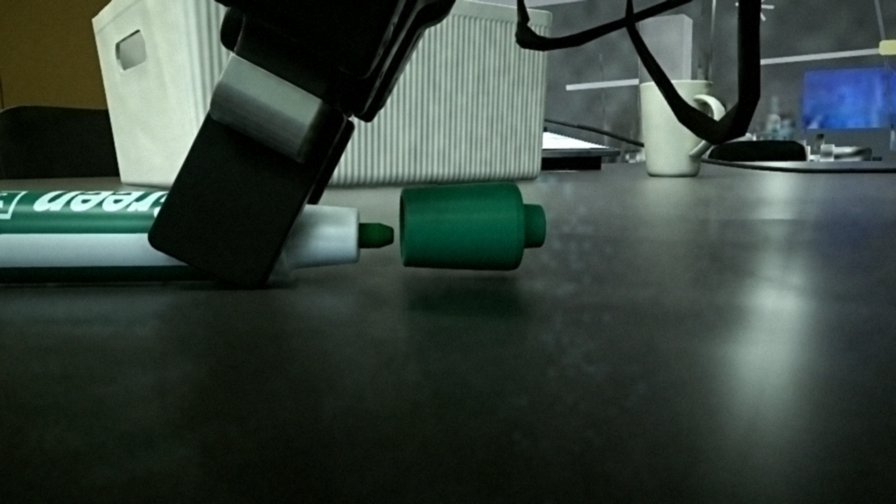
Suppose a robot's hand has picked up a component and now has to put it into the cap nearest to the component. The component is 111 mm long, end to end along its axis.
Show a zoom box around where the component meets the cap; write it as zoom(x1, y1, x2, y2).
zoom(270, 160, 440, 330)
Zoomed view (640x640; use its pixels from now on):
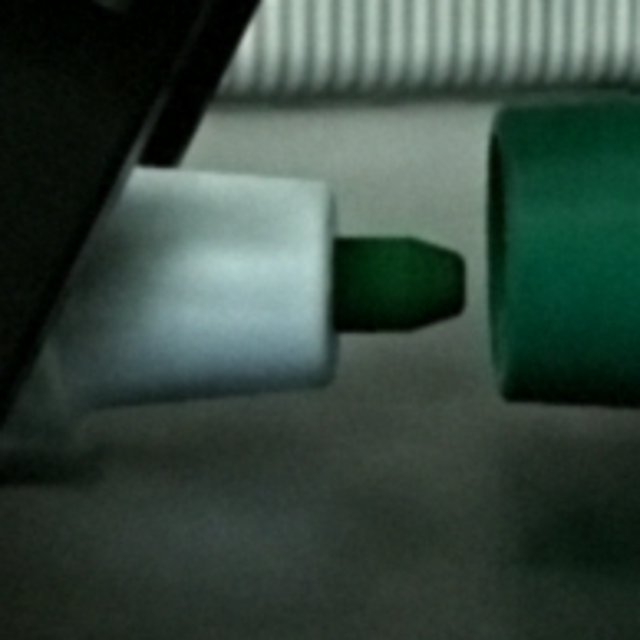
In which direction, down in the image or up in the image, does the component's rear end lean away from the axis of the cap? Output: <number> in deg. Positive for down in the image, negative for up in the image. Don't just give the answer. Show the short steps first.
Leading end at (465, 284)
10 mm back along its center line: (278, 285)
If it were straight, that would be at (277, 288)
The difference has a component of 3.5 px up in the image
At about 18.73 px/mm, that's 3.5 / 18.73 = 0.2 mm
Its rear end leans asin(0.2 / 10) = 1° that way, so its leading end points down in the image
Answer: -1
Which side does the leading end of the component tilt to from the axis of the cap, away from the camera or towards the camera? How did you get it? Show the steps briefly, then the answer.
If it were straight, the component would be seen about 87° from end-on
It's seen about 91° from end-on
Its rear end leans 91 - 87 = 4° away from the camera, so its leading end points towards the camera
Answer: towards
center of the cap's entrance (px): (498, 253)
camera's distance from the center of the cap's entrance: 14.2 cm
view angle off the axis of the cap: 86 deg
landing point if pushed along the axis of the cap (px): (497, 283)
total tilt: 4 deg
